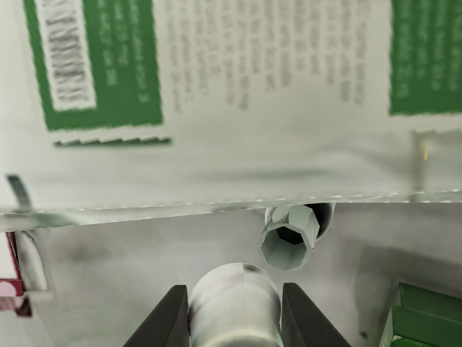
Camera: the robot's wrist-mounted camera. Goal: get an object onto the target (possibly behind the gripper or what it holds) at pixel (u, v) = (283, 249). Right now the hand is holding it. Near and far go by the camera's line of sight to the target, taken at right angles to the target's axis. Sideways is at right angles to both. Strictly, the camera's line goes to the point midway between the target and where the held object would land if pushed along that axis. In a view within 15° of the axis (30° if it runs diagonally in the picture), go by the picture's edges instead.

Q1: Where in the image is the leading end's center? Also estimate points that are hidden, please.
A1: (232, 302)
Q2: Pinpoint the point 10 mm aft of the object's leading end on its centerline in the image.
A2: (234, 323)
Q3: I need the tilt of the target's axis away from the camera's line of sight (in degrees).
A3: 23
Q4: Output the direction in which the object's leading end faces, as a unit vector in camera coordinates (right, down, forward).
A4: [-0.03, -0.22, 0.97]
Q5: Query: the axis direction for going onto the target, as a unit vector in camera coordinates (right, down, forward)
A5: [0.27, -0.22, 0.94]
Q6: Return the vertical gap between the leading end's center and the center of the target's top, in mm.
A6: 37.0
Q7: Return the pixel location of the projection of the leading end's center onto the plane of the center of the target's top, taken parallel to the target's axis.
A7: (264, 247)
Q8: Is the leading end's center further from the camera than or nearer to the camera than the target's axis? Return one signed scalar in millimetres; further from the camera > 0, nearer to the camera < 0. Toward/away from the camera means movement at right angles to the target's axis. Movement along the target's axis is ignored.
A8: 2.5
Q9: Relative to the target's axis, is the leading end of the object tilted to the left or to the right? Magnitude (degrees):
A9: 16° left
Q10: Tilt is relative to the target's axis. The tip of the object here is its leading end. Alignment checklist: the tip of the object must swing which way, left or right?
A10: right
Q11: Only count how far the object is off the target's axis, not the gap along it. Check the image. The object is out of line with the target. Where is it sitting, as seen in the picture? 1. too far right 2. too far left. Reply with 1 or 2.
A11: 2
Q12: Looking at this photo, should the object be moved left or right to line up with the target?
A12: It should be moved right.
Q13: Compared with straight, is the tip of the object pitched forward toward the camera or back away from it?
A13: The tip is pitched back away from the camera.
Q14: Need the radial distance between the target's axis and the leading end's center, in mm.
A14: 5.9
